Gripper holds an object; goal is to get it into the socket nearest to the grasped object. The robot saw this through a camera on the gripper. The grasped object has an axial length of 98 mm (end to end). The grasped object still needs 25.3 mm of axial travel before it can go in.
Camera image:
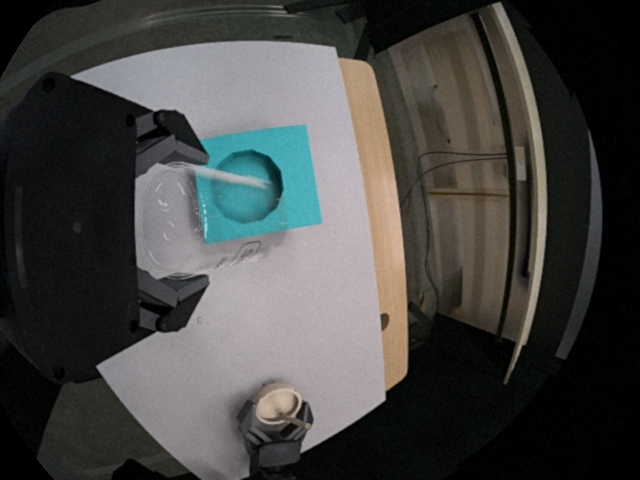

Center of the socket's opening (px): (246, 185)
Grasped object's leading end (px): (251, 219)
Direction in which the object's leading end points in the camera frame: [0.30, -0.08, 0.95]
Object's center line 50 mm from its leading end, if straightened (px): (248, 218)
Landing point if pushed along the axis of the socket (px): (252, 219)
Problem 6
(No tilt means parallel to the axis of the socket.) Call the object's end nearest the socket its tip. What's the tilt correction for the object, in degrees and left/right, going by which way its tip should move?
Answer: 31° left
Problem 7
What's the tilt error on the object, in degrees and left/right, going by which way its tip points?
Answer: 31° right
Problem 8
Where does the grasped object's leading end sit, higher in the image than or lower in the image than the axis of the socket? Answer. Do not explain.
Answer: Lower
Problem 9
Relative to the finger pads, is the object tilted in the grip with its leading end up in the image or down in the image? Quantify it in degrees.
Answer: 0°
